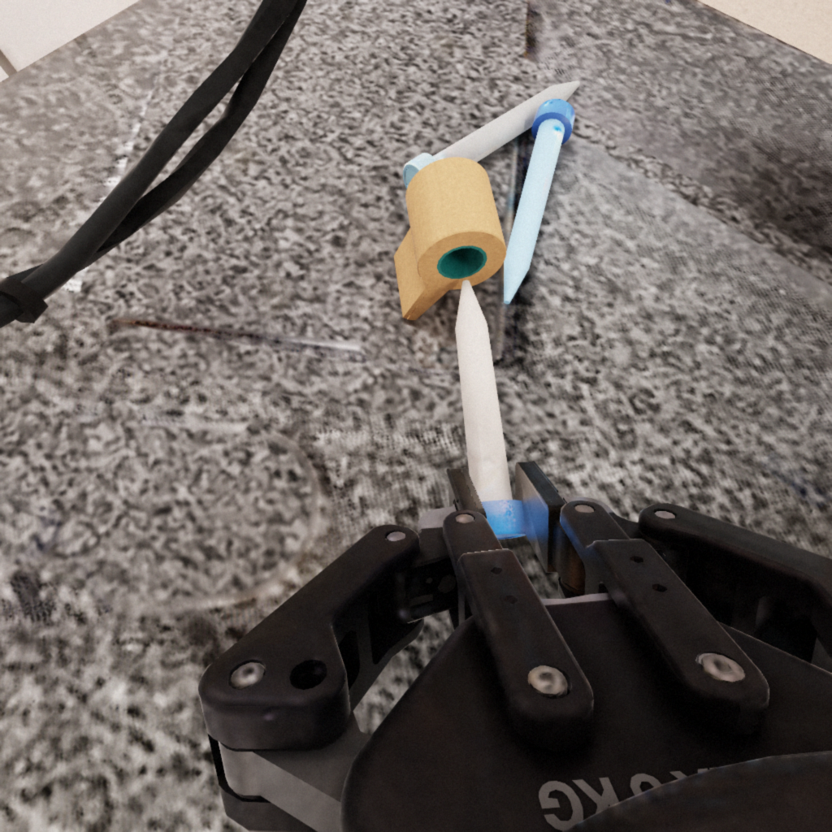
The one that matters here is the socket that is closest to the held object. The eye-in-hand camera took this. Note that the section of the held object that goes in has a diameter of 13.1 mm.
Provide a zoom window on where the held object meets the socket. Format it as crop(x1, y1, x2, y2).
crop(390, 190, 580, 380)
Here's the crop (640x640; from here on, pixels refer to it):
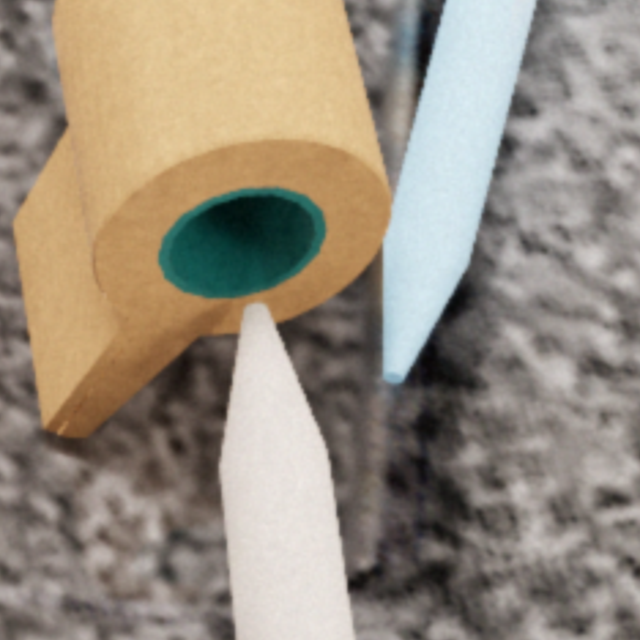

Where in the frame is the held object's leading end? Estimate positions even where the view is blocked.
(255, 309)

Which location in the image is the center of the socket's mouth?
(242, 245)

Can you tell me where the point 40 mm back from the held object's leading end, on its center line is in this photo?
(289, 595)

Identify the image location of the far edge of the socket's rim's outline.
(251, 288)

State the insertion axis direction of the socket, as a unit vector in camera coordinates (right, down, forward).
[-0.14, -0.93, 0.34]

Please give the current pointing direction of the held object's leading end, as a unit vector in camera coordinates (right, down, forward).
[-0.06, -0.94, 0.34]

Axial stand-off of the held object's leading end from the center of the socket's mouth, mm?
4 mm

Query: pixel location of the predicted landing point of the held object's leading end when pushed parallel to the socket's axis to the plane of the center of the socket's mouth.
(250, 285)

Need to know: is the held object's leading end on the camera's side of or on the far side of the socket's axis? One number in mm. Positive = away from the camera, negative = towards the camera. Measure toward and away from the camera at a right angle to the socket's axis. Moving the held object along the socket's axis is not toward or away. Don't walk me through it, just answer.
8

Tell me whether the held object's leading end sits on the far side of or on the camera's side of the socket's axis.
Far side

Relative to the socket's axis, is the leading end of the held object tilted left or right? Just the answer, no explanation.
Right

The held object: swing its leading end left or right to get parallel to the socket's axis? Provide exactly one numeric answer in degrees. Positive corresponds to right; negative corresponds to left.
-4
